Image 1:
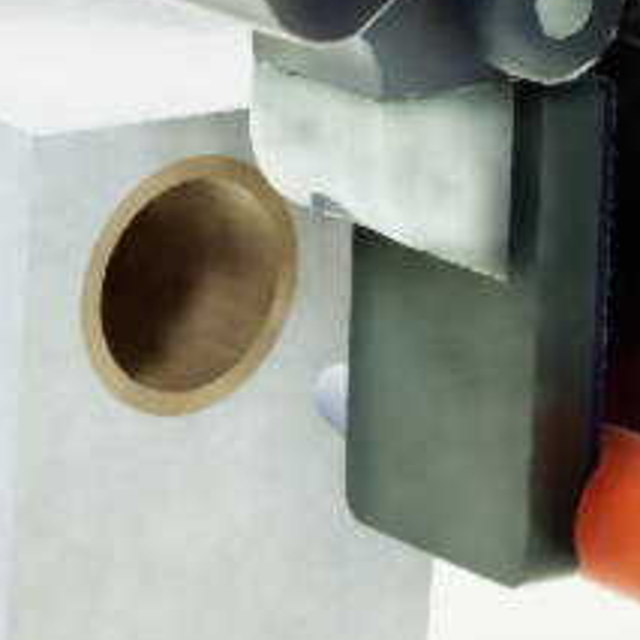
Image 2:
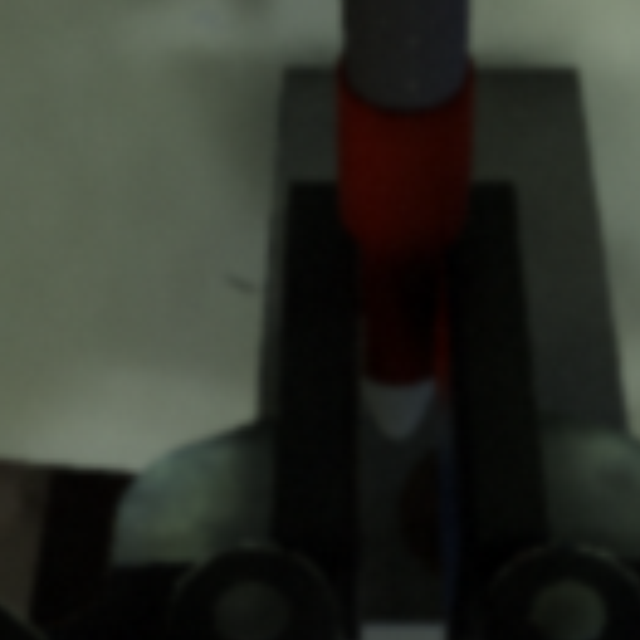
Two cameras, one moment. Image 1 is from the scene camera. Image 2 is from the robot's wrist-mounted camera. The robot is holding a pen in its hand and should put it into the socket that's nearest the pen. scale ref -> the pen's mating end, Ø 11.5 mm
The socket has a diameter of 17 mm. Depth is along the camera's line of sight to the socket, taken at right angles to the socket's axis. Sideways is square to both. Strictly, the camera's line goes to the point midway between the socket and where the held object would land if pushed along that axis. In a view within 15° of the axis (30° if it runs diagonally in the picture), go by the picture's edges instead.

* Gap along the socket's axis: 5.0 mm
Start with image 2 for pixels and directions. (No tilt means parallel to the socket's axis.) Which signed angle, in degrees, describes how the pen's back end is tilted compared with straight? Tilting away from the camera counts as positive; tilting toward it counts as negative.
-2°
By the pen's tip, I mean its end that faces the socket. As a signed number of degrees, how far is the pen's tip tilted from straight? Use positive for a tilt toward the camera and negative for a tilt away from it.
-2°
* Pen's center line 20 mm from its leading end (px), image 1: [494, 454]
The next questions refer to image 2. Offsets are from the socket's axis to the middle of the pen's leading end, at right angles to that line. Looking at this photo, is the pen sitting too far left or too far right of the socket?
It's sitting too far left.
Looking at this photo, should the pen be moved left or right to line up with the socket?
It should be moved right.
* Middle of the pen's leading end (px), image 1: [332, 390]
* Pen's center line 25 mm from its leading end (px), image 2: [400, 288]
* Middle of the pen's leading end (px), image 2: [397, 423]
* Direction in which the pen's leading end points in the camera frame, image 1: [-0.58, -0.20, 0.79]
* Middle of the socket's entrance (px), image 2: [494, 511]
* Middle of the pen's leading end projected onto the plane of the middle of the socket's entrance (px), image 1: [293, 372]
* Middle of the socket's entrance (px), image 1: [190, 286]
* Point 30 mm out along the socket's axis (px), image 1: [432, 395]
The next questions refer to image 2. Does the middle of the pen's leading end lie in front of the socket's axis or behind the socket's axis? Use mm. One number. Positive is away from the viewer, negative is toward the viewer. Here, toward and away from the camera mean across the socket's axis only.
7.4
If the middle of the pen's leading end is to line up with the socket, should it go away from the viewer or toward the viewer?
Toward
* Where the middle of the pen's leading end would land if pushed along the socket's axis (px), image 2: [396, 447]
